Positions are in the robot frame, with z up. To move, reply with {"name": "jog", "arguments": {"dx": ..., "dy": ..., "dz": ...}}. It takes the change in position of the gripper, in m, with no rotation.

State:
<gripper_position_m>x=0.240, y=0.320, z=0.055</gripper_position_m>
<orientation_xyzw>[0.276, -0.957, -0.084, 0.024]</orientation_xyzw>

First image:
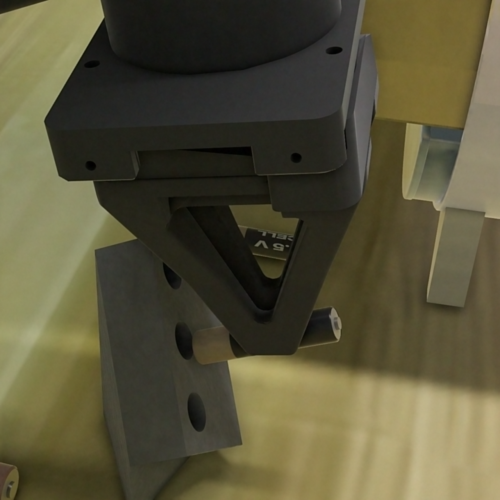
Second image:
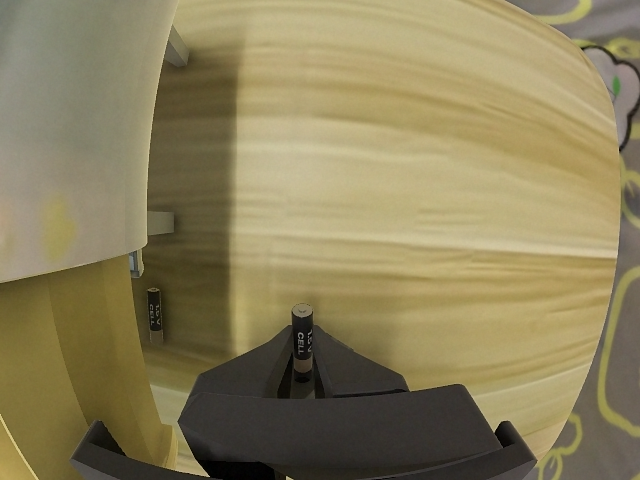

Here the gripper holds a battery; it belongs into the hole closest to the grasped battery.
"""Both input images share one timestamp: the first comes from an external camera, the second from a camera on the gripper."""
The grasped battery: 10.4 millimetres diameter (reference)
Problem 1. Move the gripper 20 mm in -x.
{"name": "jog", "arguments": {"dx": -0.020, "dy": 0.000, "dz": 0.000}}
